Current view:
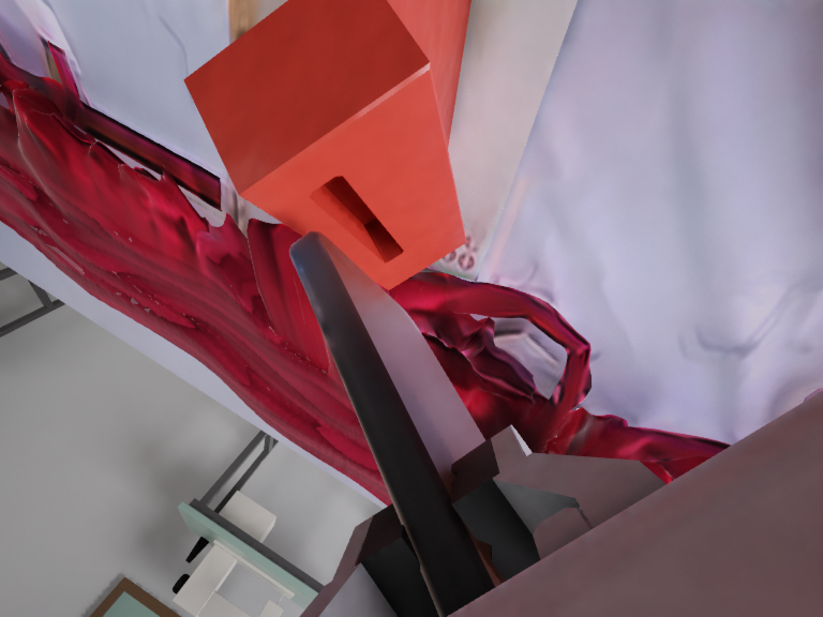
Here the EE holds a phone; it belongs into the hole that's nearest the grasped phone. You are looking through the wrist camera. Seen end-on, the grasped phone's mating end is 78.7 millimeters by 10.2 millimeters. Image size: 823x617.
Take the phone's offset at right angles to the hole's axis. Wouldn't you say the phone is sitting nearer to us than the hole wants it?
Yes

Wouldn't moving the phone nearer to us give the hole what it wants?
No

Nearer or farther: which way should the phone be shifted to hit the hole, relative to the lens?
Farther

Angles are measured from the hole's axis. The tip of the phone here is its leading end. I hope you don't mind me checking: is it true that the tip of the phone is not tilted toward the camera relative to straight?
Yes

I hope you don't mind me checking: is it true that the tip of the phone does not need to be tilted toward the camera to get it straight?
No

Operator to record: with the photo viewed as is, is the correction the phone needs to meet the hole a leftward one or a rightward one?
Rightward

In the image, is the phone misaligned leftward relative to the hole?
Yes

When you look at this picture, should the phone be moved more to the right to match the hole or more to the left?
right
